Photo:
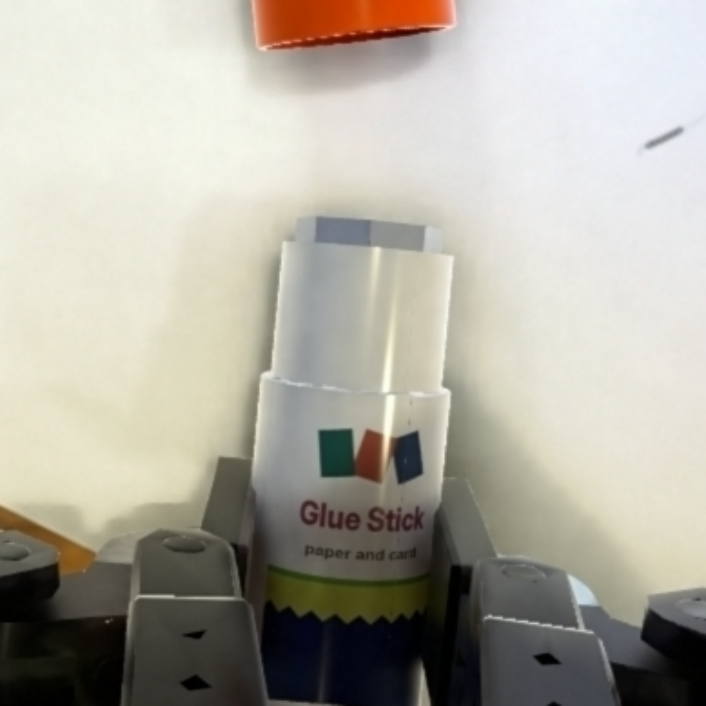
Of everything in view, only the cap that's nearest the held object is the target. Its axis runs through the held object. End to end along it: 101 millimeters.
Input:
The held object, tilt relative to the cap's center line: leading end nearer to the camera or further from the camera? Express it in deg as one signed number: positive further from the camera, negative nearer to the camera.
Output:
10
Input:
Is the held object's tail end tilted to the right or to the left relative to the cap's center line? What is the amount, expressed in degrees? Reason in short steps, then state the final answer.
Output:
Leading end at (370, 223)
50 mm back along its center line: (338, 567)
If it were straight, that would be at (401, 549)
The difference has a component of 62.7 px to the left
At about 6.71 px/mm, that's 62.7 / 6.71 = 9.3 mm
Its tail end leans asin(9.3 / 50) = 11° that way, so its leading end points to the right
Answer: left, 11°
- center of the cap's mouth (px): (355, 38)
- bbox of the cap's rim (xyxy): [265, 26, 448, 49]
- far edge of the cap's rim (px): (356, 42)
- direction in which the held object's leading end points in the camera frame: [0.09, -0.99, -0.05]
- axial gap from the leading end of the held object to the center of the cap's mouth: 25.9 mm
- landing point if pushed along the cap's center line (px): (352, 38)
